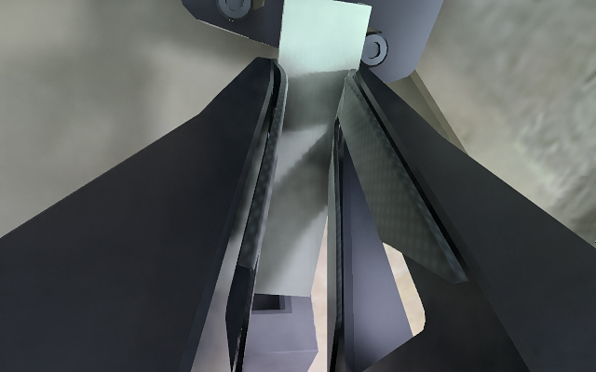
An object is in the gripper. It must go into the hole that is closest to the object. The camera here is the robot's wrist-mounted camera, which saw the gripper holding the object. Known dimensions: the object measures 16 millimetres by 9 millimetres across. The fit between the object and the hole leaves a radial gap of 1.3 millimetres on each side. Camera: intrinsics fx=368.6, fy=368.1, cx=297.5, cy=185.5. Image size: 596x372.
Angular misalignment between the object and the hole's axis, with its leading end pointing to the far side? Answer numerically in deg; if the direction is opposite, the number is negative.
-18
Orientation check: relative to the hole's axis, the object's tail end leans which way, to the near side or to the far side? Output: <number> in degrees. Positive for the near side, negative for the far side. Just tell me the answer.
-18
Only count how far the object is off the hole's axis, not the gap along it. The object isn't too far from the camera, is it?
No, it isn't.
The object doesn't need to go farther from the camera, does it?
Yes, it does.
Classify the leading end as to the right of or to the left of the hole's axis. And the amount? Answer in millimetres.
7.1 mm right
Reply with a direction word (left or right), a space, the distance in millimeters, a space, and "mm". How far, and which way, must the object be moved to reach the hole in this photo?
left 7.1 mm
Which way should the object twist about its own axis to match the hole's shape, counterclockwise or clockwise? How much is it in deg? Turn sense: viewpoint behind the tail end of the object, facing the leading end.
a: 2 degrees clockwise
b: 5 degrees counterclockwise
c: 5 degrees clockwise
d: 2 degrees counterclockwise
b
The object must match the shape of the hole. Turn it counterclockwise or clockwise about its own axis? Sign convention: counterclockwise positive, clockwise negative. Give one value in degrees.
5
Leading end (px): [281, 283]
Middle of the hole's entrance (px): [256, 293]
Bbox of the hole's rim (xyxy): [228, 277, 285, 311]
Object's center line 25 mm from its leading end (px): [293, 212]
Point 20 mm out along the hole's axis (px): [261, 263]
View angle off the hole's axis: 26 degrees
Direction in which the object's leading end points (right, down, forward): [-0.14, 0.86, 0.48]
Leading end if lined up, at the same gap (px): [261, 264]
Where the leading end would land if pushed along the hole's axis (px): [275, 311]
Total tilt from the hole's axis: 18 degrees
